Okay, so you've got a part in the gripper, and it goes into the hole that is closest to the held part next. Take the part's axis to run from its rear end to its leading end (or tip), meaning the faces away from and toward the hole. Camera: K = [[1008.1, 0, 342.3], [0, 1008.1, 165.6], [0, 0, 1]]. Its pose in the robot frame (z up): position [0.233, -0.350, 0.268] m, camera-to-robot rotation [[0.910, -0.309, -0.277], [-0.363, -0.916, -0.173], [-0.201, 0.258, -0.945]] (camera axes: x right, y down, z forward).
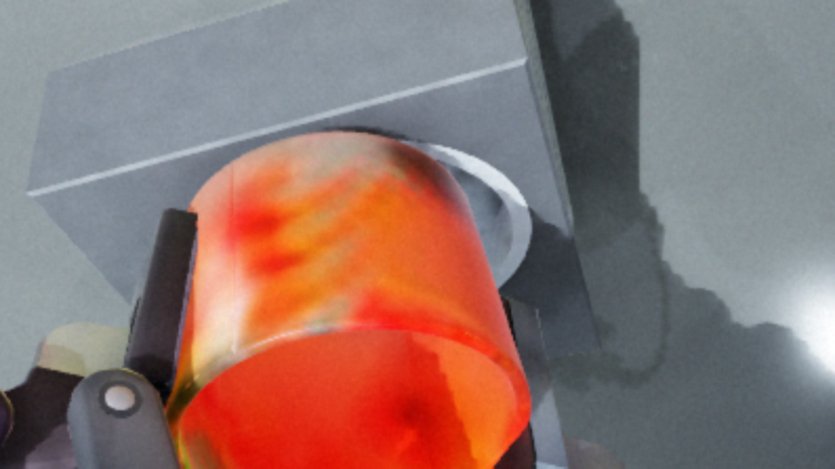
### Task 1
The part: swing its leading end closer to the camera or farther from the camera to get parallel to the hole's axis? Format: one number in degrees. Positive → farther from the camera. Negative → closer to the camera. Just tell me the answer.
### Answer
-6
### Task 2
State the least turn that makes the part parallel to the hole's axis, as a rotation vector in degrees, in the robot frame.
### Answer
[4, -4, -3]
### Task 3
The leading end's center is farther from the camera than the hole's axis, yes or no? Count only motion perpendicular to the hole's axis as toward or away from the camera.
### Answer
no
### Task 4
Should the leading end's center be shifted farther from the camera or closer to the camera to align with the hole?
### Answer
farther
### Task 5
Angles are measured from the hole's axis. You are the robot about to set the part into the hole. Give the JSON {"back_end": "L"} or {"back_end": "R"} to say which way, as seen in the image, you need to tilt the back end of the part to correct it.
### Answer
{"back_end": "L"}
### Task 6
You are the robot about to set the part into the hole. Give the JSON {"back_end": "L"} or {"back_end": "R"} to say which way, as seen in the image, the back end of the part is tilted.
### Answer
{"back_end": "R"}
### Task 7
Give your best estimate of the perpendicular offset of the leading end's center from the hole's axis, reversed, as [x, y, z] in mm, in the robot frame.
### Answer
[3.2, -12.1, -8.9]
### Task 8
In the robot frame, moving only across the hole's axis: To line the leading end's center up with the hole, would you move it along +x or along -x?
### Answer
+x
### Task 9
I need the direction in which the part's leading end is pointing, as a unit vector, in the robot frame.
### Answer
[-0.09, 0.53, -0.84]
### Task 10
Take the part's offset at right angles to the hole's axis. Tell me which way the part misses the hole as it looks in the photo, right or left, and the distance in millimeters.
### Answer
Left, 8.5 millimeters
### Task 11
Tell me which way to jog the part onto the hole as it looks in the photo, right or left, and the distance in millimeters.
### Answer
Right, 8.5 millimeters
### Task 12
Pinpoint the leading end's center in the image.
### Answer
[325, 234]
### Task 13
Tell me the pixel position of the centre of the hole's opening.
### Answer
[371, 248]
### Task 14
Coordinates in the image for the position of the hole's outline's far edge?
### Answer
[374, 324]
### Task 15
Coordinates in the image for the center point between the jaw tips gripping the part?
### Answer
[338, 276]
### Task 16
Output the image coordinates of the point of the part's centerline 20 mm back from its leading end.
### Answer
[336, 319]
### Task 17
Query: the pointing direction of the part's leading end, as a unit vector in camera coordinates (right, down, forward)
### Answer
[-0.11, -0.68, 0.73]
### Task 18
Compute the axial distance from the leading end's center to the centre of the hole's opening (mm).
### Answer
5.5
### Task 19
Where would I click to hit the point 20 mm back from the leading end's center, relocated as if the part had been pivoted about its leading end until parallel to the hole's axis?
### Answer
[330, 327]
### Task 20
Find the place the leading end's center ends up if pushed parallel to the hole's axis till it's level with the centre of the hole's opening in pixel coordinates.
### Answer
[324, 211]
